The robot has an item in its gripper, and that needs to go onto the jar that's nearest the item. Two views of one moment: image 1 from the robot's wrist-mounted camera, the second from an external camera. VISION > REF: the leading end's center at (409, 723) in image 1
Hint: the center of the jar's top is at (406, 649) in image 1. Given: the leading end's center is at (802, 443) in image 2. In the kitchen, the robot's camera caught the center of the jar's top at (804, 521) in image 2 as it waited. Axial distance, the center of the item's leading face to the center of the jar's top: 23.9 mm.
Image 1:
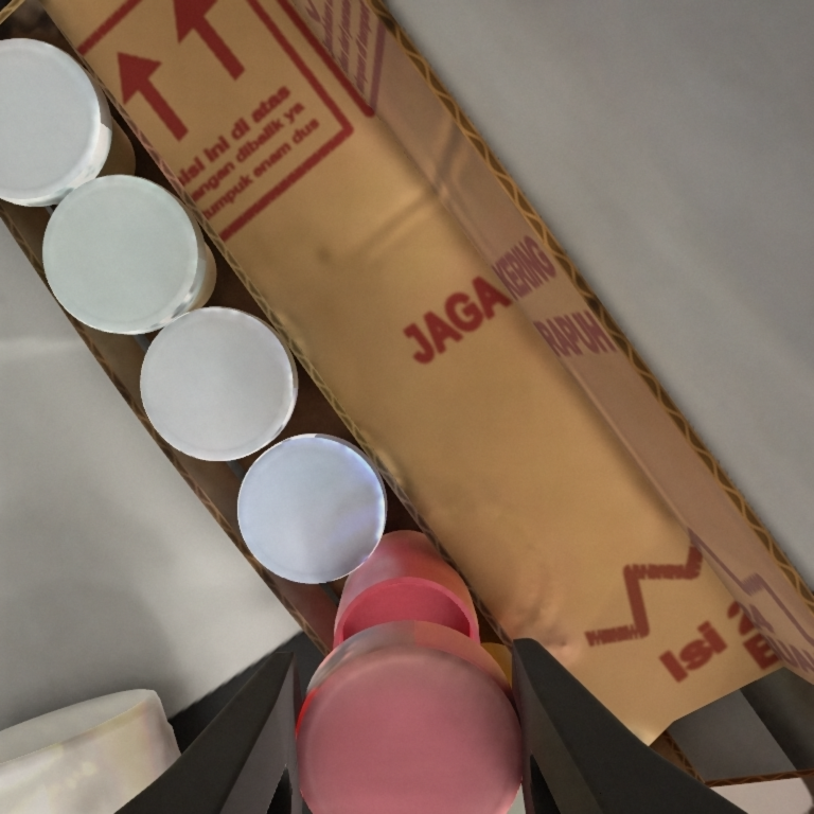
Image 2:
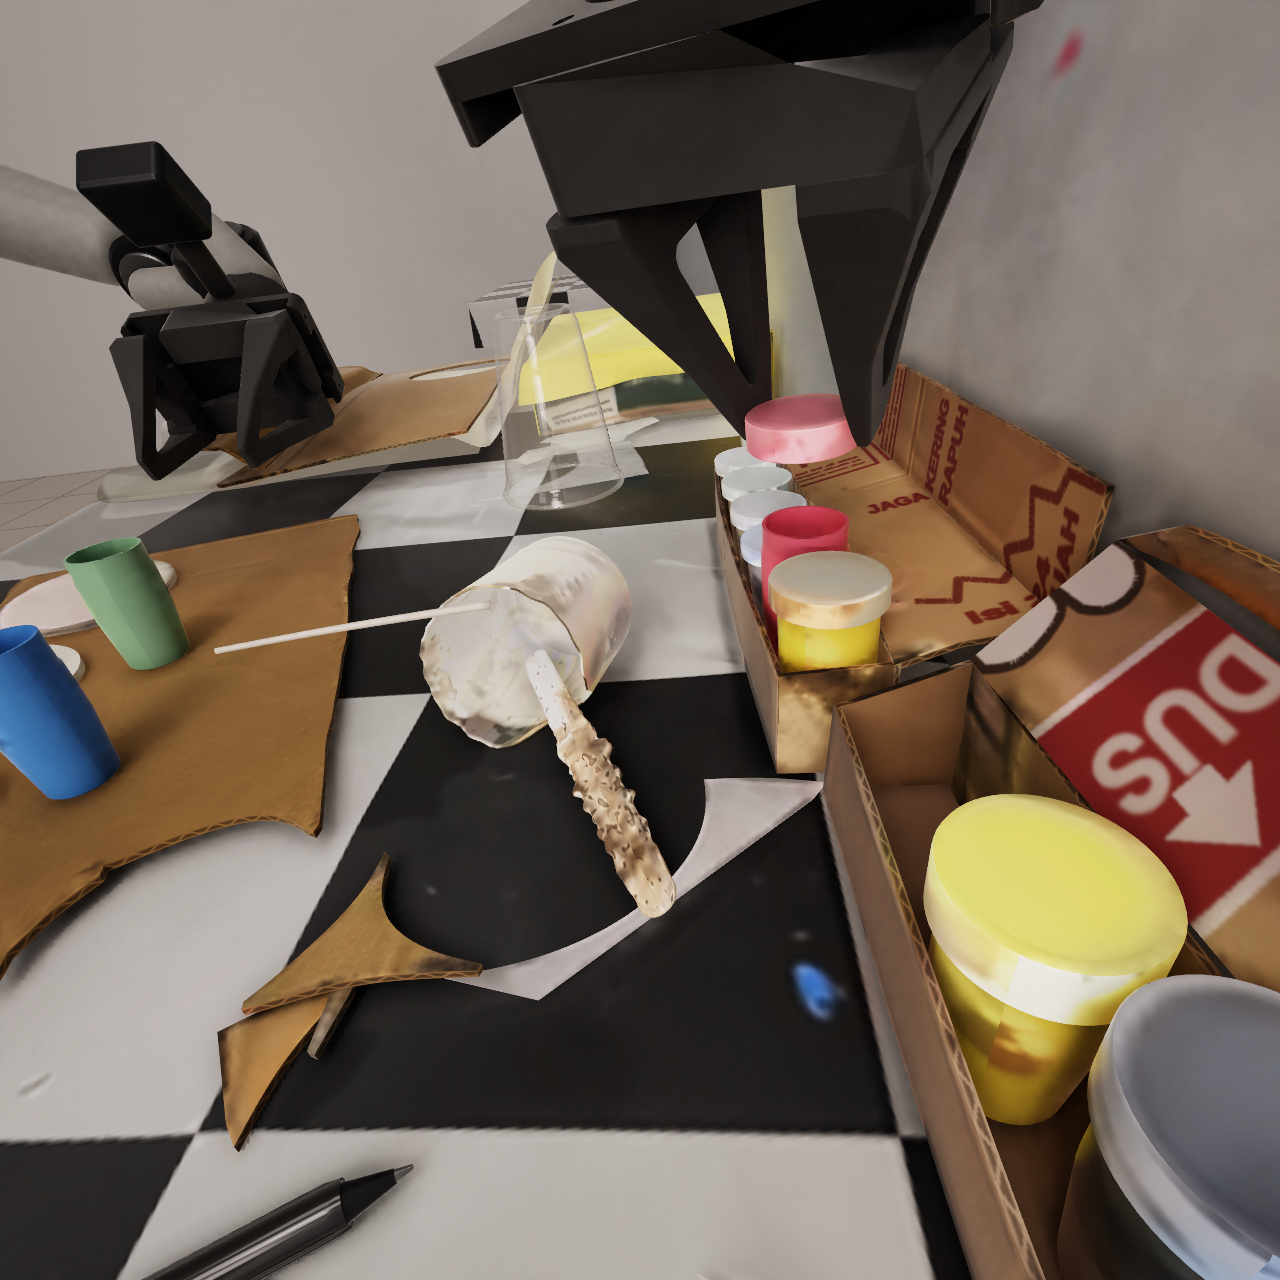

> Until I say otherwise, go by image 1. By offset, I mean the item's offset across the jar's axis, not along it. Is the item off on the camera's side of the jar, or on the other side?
the other side
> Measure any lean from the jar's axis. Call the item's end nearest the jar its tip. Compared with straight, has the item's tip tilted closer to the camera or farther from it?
Closer to the camera.
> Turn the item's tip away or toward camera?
away
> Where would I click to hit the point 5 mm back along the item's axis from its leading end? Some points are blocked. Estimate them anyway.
(409, 742)
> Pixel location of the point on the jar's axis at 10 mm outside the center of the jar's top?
(407, 671)
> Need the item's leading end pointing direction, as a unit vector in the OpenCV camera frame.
[-0.01, -0.11, 0.99]
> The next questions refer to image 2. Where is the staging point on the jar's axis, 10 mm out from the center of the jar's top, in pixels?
(805, 488)
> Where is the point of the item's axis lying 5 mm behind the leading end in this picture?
(802, 424)
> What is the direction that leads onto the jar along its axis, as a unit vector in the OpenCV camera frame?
[0.11, 0.84, 0.53]
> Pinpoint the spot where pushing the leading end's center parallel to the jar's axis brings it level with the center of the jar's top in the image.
(801, 524)
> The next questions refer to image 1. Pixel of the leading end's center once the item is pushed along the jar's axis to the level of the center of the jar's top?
(407, 663)
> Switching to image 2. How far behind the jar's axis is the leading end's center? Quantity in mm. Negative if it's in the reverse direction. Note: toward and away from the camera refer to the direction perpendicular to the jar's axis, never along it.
-2.1
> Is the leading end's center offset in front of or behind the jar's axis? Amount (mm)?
in front, 2.1 mm
